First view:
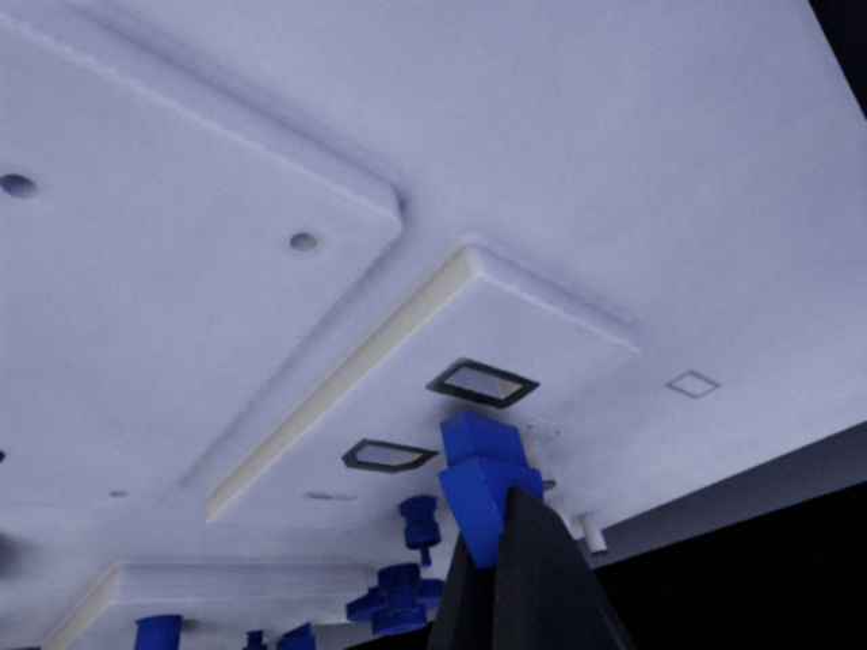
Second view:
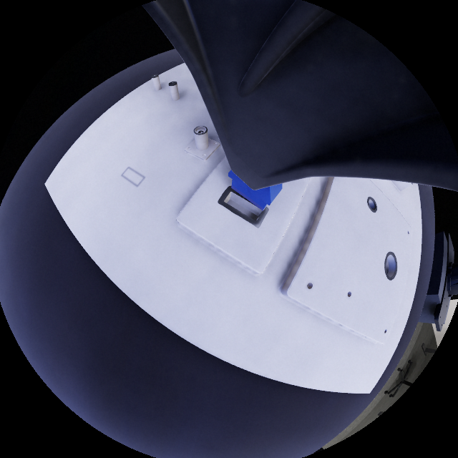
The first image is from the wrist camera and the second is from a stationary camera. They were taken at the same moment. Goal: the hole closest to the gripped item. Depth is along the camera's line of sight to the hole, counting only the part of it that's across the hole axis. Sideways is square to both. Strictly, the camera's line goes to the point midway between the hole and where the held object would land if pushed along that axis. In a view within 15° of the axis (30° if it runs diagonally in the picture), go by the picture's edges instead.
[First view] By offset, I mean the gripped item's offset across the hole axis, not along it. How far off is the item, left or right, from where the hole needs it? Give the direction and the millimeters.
3 mm left
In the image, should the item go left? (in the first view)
No
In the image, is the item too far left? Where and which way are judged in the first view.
Yes
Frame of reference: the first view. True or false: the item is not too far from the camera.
False
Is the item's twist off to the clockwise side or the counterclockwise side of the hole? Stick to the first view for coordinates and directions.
clockwise
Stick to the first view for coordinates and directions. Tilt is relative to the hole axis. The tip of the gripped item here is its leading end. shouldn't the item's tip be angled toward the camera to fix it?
no
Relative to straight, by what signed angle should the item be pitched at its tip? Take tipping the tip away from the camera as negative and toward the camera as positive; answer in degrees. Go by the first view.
-3°
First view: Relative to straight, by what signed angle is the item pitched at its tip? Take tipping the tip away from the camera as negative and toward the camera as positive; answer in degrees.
+3°
